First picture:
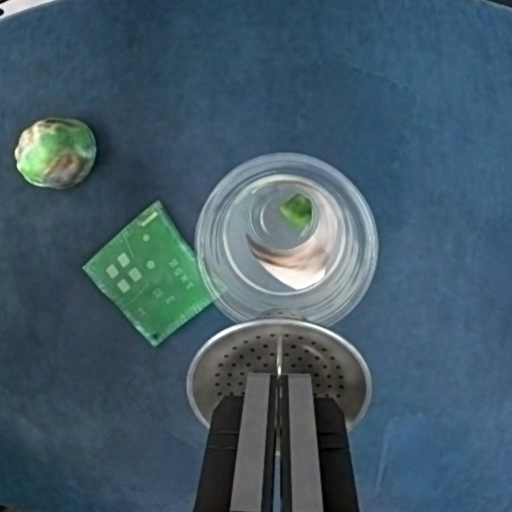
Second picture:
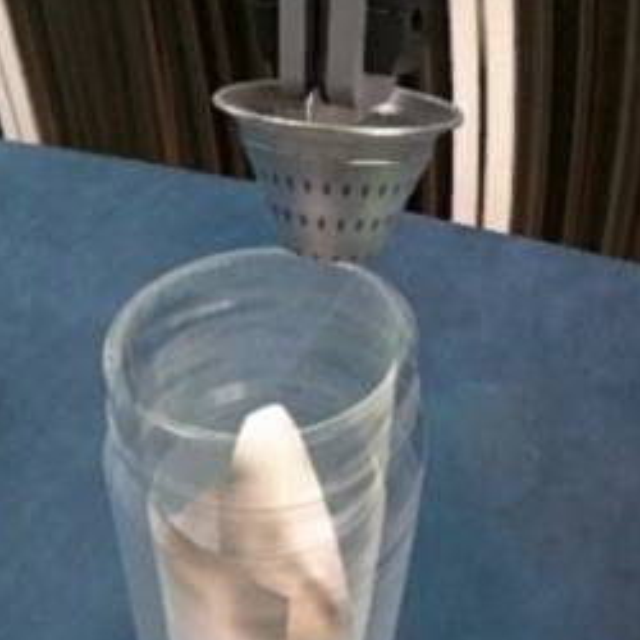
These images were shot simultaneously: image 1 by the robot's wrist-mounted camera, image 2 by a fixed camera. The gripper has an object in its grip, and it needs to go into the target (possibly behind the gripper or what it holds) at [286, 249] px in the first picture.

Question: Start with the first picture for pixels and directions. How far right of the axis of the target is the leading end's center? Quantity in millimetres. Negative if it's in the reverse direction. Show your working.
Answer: Leading end at (280, 336), target at (286, 249)
Gap along the axis ≈ 3.0 mm
Pushed straight in, it lands at (280, 332)
Its miss has a component of 5.9 px left
Scale that way ≈ 3.33 px/mm
Offset = 5.9 / 3.33 = 1.8 mm
Answer: -1.8
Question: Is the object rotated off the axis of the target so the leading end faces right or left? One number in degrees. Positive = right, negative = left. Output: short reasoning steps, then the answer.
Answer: Leading end at (280, 336)
30 mm back along its center line: (278, 406)
If it were straight, that would be at (281, 381)
The difference has a component of 2.9 px left
At about 4.23 px/mm, that's 2.9 / 4.23 = 0.7 mm
Its rear end leans asin(0.7 / 30) = 1° that way, so its leading end points right
Answer: 1
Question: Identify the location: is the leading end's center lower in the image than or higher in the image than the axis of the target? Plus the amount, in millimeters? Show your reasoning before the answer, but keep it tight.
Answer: Leading end at (280, 336), target at (286, 249)
Gap along the axis ≈ 3.0 mm
Pushed straight in, it lands at (280, 332)
Its miss has a component of 83.5 px down in the image
Scale that way ≈ 3.23 px/mm
Offset = 83.5 / 3.23 = 25.9 mm
Answer: 25.9 mm lower
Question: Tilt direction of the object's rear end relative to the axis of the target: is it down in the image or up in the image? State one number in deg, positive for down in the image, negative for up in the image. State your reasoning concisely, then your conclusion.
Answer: Leading end at (280, 336)
30 mm back along its center line: (278, 406)
If it were straight, that would be at (281, 381)
The difference has a component of 27.2 px down in the image
At about 3.67 px/mm, that's 27.2 / 3.67 = 7.4 mm
Its rear end leans asin(7.4 / 30) = 14° that way, so its leading end points up in the image
Answer: 14
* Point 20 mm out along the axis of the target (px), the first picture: (288, 260)
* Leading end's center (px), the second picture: (329, 243)
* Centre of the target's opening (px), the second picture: (259, 331)
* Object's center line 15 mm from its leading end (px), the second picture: (335, 166)
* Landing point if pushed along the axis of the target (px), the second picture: (329, 256)
